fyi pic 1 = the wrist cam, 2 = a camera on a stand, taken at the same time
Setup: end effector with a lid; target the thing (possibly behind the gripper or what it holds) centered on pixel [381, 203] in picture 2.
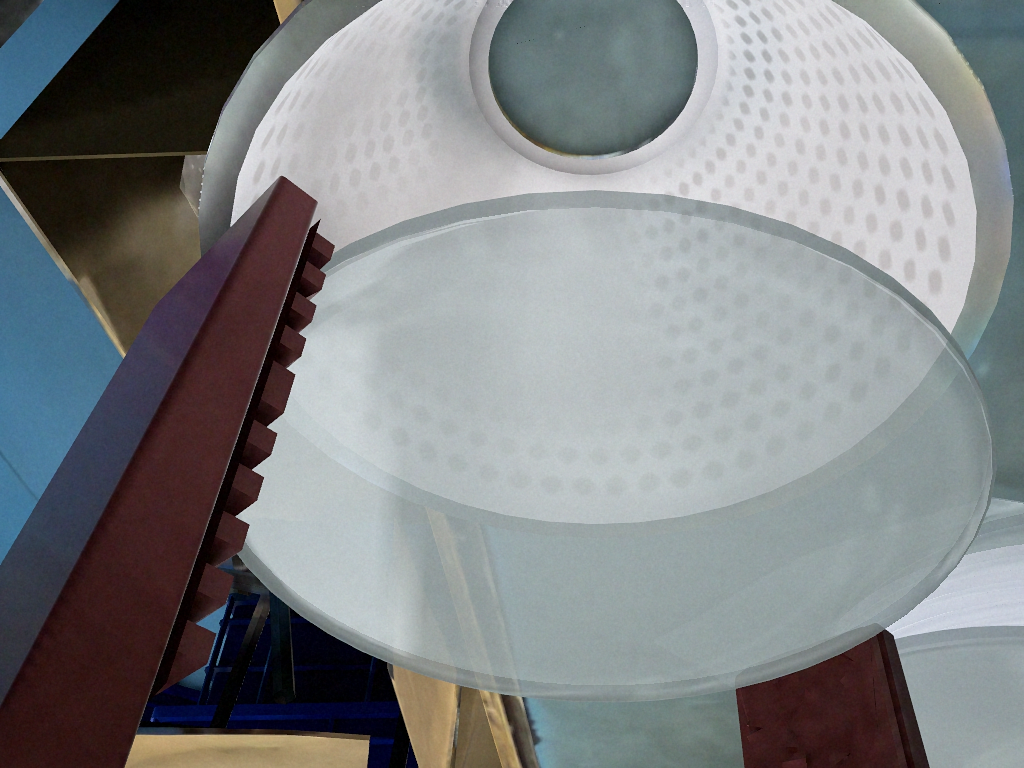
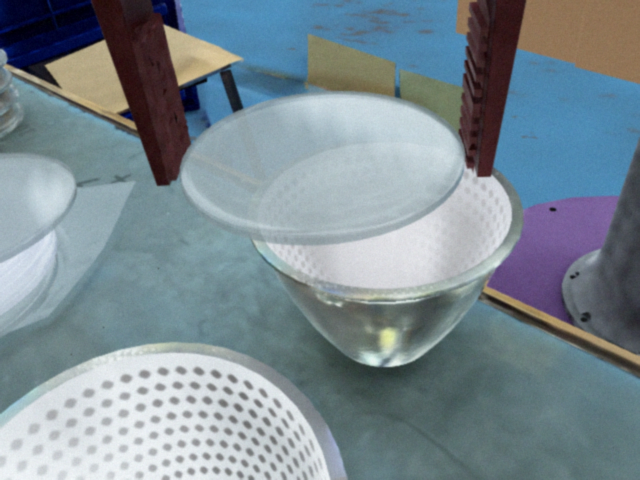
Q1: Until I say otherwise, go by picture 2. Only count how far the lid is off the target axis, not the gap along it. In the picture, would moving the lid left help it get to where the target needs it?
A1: No
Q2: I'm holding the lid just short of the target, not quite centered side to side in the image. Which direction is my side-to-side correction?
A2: Rightward.
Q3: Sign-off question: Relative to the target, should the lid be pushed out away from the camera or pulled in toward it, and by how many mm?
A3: In toward the camera, 18.0 mm
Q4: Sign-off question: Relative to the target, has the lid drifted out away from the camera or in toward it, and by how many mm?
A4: Out away from the camera, 18.0 mm
